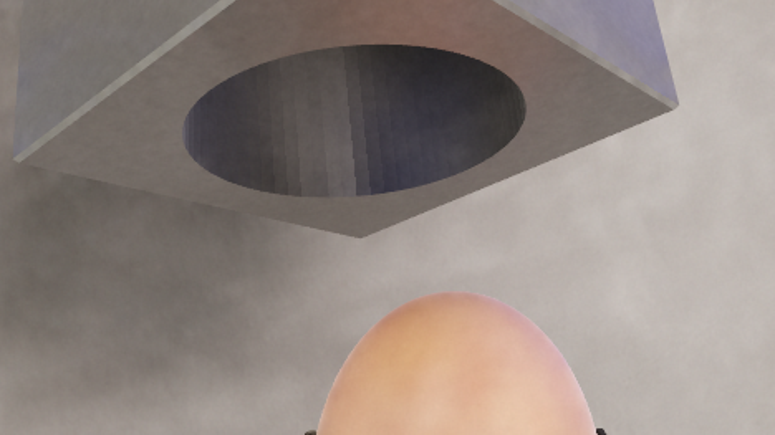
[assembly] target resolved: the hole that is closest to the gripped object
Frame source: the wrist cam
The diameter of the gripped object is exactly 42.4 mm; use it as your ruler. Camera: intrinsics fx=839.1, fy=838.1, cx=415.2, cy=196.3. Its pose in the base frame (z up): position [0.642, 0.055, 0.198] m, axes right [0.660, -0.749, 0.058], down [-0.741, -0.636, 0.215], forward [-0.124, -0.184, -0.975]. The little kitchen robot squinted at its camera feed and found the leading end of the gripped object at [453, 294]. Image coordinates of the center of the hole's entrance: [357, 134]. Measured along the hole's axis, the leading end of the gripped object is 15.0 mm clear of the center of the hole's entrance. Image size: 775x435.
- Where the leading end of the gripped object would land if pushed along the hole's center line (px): [442, 205]
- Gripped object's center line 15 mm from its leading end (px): [455, 391]
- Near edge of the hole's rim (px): [337, 46]
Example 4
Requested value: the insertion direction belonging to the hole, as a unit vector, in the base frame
[0.57, 0.61, -0.55]
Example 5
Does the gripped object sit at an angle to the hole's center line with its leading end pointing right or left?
Right
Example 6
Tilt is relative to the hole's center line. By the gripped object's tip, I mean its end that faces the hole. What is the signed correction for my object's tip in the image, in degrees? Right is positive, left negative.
-7°
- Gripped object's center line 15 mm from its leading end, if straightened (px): [466, 390]
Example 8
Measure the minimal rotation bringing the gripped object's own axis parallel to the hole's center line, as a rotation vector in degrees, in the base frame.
[3, 2, 5]
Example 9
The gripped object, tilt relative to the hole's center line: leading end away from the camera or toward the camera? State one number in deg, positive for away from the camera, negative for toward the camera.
0
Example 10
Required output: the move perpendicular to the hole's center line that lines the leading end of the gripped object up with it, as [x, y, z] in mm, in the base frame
[2.7, 20.1, 25.0]
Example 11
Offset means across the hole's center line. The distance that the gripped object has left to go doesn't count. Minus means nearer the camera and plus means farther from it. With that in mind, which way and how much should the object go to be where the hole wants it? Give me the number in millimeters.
-30 mm
